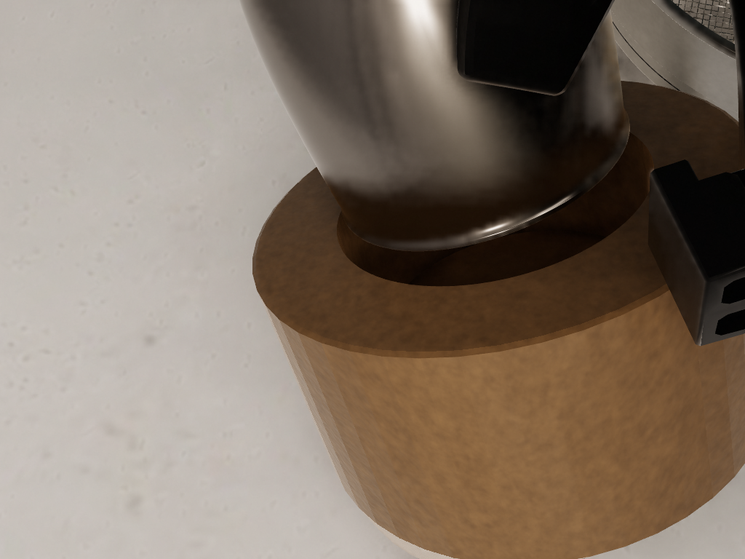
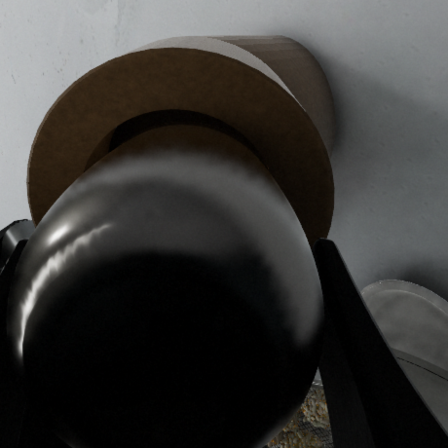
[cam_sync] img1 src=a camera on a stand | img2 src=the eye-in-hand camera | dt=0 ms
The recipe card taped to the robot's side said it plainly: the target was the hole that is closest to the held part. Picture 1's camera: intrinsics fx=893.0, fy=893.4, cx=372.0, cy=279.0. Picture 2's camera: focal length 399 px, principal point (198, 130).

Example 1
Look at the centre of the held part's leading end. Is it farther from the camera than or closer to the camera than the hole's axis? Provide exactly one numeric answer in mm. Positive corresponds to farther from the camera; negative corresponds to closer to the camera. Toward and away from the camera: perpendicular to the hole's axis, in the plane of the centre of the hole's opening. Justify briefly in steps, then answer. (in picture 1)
Picture 1: leading end at (480, 163), hole at (488, 190)
Picture 2: leading end at (185, 213), hole at (176, 204)
Let g be the gap along the axis, d the offset away from picture 1's camera, and s the offset to the right in picture 1
s ≈ -0.4 mm
In picture 1 it looks 6.5 mm out along the axis: 0.88 g + 0.48 d = 6.5
In picture 2 it looks 3.8 mm across the axis (right is positive): 1.0 d - 0.06 s = 3.8
Solving: g = 5.3 mm, d = 3.8 mm
Final answer: 3.8
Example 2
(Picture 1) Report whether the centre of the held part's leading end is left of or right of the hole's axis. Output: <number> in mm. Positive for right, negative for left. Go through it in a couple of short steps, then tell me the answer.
Leading end at (480, 163), hole at (488, 190)
Gap along the axis ≈ 5.4 mm
Pushed straight in, it lands at (485, 183)
Its miss has a component of 1.7 px left
Scale that way ≈ 4.23 px/mm
Offset = 1.7 / 4.23 = 0.4 mm
Final answer: -0.4
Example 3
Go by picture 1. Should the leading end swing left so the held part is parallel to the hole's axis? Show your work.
Leading end at (480, 163)
30 mm back along its center line: (440, 48)
If it were straight, that would be at (451, 45)
The difference has a component of 11.6 px left
At about 4.6 px/mm, that's 11.6 / 4.6 = 2.5 mm
Its back end leans asin(2.5 / 30) = 5° that way, so its leading end points right
Final answer: yes
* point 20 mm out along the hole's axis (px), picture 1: (470, 114)
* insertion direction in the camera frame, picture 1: [0.27, 0.80, 0.53]
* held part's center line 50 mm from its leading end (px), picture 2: (169, 296)
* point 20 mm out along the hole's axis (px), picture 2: (169, 232)
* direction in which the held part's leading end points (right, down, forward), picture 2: [0.04, -0.21, 0.98]
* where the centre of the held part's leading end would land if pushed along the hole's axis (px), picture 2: (186, 206)
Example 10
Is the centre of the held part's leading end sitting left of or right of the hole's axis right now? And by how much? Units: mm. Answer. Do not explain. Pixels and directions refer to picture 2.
right, 3.8 mm
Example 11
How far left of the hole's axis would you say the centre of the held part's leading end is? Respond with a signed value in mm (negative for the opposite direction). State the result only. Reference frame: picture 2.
-3.8
